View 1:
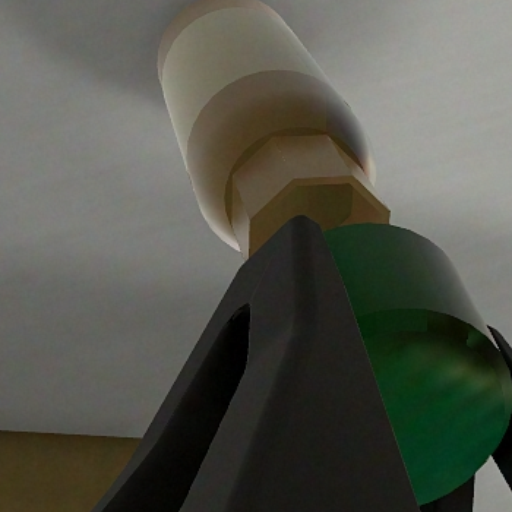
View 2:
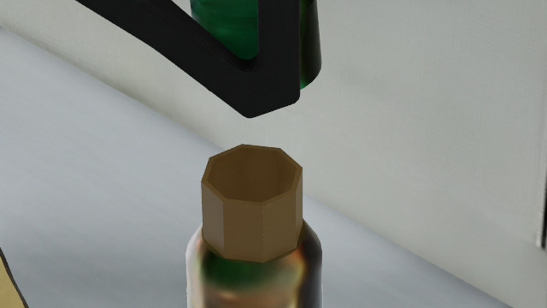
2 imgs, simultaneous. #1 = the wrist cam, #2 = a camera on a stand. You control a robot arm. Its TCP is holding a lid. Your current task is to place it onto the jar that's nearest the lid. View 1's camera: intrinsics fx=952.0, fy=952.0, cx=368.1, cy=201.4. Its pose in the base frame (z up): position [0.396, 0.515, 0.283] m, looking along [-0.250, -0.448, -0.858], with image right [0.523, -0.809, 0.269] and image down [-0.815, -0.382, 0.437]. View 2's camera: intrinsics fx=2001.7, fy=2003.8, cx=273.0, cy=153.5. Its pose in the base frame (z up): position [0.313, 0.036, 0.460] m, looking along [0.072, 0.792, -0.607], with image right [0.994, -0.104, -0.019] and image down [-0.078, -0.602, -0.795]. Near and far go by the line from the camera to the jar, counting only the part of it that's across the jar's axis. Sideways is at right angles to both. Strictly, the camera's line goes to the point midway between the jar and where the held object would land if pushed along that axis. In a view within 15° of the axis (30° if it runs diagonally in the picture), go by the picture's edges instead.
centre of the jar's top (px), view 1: (319, 243)
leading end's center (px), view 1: (361, 320)
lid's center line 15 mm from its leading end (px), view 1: (382, 384)
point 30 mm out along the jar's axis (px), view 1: (365, 339)
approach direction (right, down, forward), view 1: [-0.27, -0.44, 0.86]
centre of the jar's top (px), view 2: (251, 174)
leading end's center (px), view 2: (260, 67)
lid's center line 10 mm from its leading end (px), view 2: (256, 33)
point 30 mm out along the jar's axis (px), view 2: (248, 79)
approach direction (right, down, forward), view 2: [0.02, 0.79, 0.61]
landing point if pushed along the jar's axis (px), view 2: (262, 165)
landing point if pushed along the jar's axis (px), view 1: (314, 221)

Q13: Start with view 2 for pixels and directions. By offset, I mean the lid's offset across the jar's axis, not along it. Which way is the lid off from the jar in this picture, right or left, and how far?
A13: Right, 2.9 mm

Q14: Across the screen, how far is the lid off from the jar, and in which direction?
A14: 2.9 mm to the right

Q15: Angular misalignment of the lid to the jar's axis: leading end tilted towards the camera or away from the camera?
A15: towards

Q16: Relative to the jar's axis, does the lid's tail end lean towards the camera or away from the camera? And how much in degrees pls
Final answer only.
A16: 4 degrees away

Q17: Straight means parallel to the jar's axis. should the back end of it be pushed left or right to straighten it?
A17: right

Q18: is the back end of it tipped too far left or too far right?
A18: left

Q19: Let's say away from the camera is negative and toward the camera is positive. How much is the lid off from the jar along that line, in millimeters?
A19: -3.4 mm

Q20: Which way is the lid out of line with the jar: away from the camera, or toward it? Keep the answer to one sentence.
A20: It is out of line away from the camera.
